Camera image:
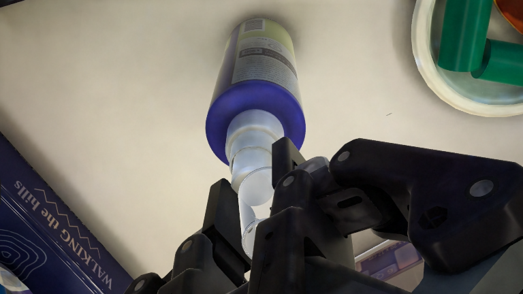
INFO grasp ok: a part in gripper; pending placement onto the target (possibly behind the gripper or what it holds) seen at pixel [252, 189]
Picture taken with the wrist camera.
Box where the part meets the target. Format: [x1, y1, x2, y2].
[180, 90, 340, 250]
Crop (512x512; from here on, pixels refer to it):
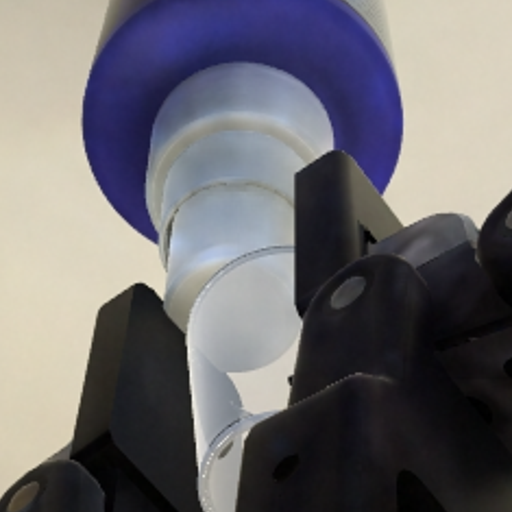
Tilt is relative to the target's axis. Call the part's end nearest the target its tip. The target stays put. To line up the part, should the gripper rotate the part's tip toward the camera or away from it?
Rotate the tip 4° toward the camera.
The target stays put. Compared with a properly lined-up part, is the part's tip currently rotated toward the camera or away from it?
The tip is rotated 4° away from the camera.
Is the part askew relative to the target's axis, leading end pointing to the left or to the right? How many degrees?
1 degree right
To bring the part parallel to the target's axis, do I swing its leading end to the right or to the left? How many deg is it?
1 degree left
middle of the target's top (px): [232, 318]
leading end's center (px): [291, 337]
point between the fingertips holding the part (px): [261, 283]
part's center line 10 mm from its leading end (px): [290, 380]
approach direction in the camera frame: [0.01, -0.48, 0.88]
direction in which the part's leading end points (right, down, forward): [0.03, -0.41, 0.91]
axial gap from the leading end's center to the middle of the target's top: 0.0035 m
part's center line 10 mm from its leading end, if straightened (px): [291, 385]
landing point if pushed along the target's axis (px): [291, 321]
